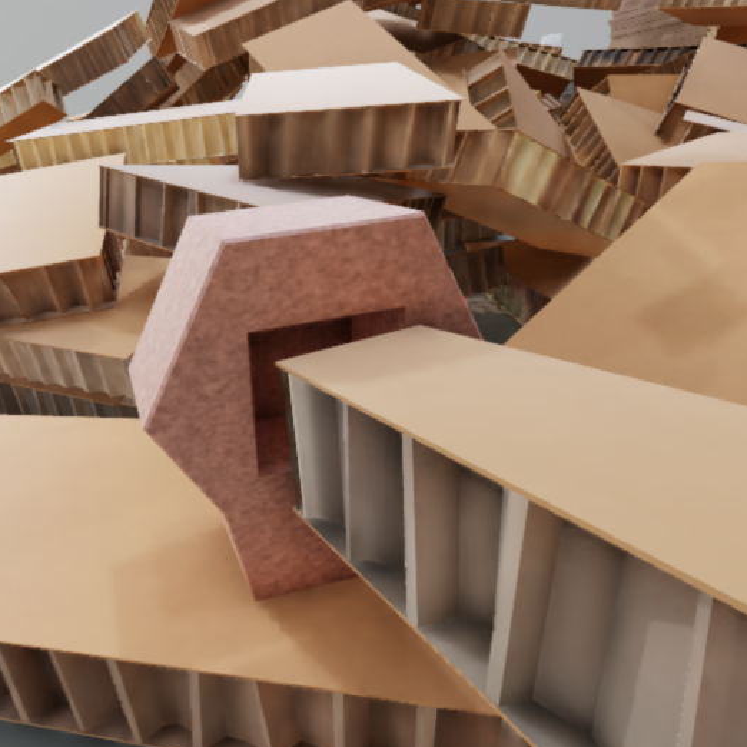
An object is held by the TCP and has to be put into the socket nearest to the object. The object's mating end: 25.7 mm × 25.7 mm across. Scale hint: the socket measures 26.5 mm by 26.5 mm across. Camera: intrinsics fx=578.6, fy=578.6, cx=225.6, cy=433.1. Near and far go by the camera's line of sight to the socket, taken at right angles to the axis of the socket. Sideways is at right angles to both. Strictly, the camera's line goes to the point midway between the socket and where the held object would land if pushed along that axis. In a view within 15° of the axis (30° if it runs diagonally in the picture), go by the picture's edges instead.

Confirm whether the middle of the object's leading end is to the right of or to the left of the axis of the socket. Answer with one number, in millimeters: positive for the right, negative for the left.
0.3
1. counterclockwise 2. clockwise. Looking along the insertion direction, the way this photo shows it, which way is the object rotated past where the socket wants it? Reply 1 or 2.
1
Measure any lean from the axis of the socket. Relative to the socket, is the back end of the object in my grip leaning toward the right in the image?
Yes
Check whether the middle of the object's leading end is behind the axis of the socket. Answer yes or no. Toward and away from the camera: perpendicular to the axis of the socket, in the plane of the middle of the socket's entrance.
Yes
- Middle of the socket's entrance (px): [328, 395]
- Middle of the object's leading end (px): [355, 419]
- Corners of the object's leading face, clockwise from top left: [274, 362], [419, 324], [422, 466], [292, 510]
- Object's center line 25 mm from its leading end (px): [462, 479]
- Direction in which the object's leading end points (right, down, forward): [-0.34, -0.32, 0.88]
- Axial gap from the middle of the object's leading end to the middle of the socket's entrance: 4.9 mm
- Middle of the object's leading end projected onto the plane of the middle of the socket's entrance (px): [342, 406]
